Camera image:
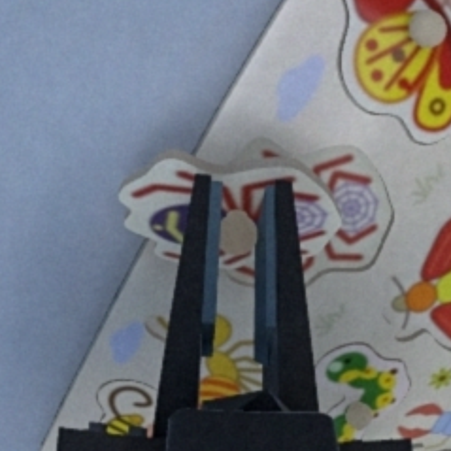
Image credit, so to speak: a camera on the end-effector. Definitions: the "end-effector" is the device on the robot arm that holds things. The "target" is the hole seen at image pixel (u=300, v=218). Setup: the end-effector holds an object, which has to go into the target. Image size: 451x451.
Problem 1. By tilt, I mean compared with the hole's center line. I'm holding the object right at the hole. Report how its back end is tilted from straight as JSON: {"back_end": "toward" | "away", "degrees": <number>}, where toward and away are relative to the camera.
{"back_end": "away", "degrees": 31}
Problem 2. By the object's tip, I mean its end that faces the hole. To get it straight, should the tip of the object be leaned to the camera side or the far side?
Lean it 31° to the far side.
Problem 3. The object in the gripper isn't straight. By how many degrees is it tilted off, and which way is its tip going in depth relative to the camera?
31°, tip toward the camera
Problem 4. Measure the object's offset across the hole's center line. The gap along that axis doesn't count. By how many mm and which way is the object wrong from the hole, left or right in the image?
22.4 mm left
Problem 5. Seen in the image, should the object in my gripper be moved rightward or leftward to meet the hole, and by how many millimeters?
Rightward, 22.4 mm
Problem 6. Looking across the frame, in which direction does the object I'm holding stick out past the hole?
To the left.
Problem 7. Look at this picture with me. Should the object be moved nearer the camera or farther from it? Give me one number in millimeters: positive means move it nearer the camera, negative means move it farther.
-15.2 mm
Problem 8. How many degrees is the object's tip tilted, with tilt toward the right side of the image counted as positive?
9°
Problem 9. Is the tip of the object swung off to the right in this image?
Yes.
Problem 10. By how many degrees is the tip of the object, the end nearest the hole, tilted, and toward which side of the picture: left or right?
9° to the right
